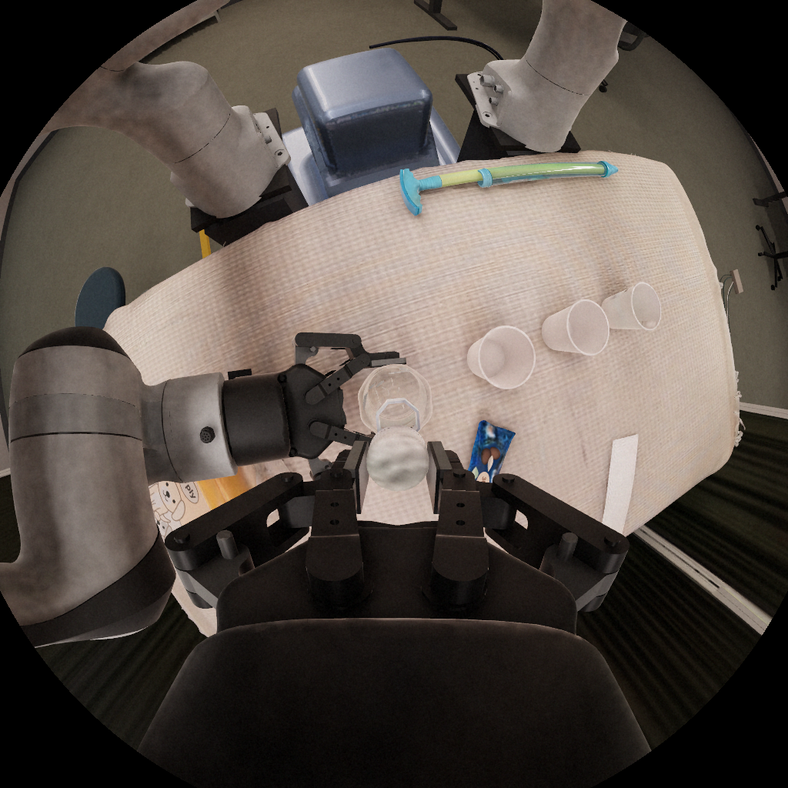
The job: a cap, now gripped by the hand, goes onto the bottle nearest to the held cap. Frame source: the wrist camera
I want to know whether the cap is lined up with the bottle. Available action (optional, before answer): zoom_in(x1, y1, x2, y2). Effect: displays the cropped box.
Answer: zoom_in(320, 370, 490, 540)
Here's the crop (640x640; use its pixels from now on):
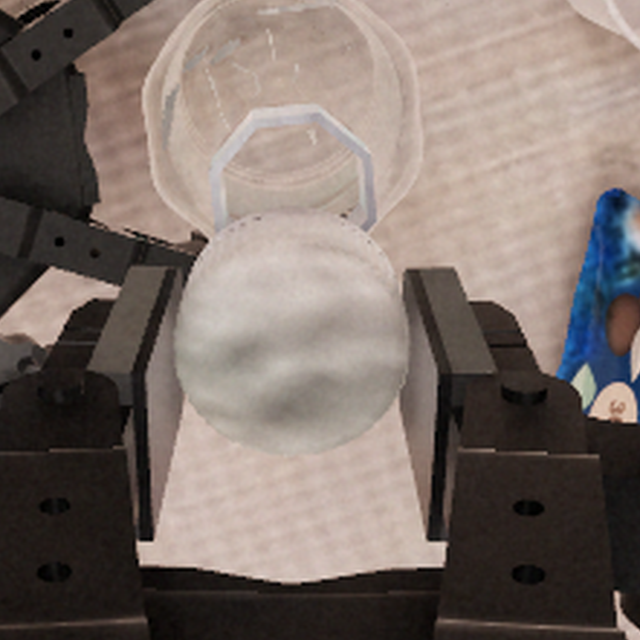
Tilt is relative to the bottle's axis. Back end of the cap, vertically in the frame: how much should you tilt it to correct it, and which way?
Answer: 5°, up
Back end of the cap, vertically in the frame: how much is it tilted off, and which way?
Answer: 5°, down
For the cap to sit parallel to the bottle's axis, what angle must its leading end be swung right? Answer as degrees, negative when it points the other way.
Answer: -1
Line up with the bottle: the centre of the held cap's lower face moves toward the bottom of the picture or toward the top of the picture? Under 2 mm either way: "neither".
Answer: Up
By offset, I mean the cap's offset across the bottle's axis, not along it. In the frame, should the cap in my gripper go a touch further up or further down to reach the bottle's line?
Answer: up
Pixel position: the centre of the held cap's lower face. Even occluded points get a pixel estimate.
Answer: (292, 309)
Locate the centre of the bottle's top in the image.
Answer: (293, 196)
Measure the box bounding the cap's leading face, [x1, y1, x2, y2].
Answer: [184, 206, 400, 406]
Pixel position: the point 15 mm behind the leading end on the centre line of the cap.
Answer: (292, 351)
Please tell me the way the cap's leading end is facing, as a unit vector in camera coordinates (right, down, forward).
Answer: [0.02, -0.18, 0.98]
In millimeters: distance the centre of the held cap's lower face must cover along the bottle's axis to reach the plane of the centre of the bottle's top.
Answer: Hard to tell when looking along the axis: about 0 to 13 mm. A side view would help.
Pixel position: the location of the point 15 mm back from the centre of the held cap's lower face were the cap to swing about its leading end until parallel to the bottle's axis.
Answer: (294, 341)
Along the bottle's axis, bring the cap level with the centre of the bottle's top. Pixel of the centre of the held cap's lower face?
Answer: (291, 293)
